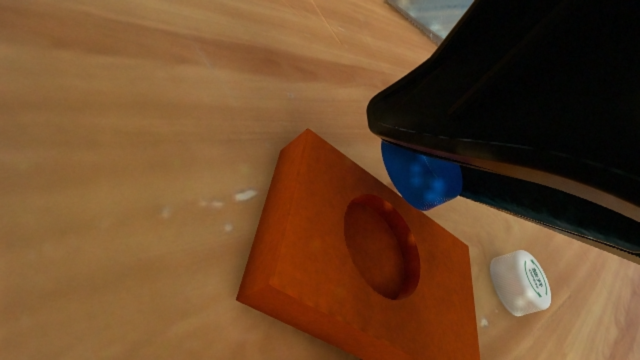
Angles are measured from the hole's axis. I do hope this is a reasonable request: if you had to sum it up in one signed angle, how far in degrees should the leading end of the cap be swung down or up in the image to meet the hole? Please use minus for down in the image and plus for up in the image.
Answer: -2°
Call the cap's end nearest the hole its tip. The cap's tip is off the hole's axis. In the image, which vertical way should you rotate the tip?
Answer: Down
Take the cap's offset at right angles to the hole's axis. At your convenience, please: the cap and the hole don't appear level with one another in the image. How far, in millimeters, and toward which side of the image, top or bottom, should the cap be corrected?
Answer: Toward the bottom, 18 mm
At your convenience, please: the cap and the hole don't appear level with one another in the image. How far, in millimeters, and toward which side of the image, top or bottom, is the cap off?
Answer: Toward the top, 18 mm
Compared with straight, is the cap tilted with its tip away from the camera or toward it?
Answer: It's tilted with its tip toward the camera.
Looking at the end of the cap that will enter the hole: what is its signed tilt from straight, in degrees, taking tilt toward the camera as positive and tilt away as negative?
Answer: 3°
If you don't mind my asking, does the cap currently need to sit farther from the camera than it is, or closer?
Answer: closer
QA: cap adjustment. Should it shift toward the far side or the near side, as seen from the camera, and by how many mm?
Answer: Near side, 16 mm
